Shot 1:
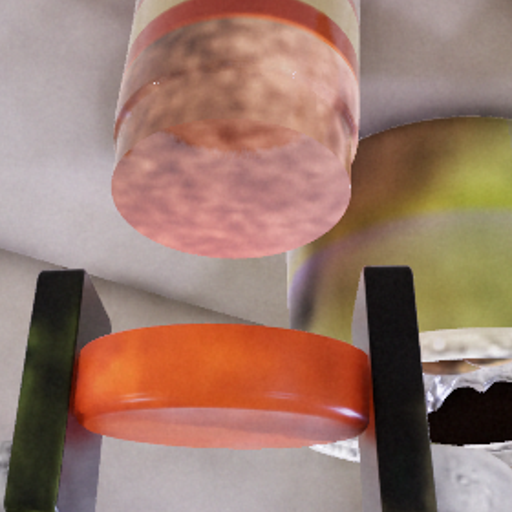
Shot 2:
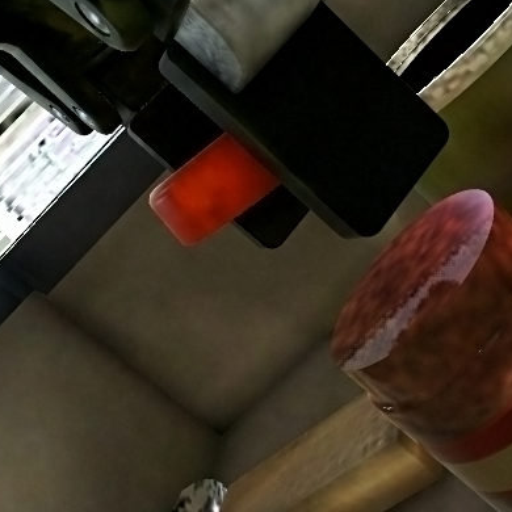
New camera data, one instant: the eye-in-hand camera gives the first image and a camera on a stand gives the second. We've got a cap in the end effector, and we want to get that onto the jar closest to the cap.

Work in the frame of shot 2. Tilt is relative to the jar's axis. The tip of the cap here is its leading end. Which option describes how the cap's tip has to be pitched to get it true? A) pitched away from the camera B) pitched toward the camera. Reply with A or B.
A

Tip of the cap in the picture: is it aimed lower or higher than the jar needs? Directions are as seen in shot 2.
lower

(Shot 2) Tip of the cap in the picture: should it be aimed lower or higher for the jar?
higher
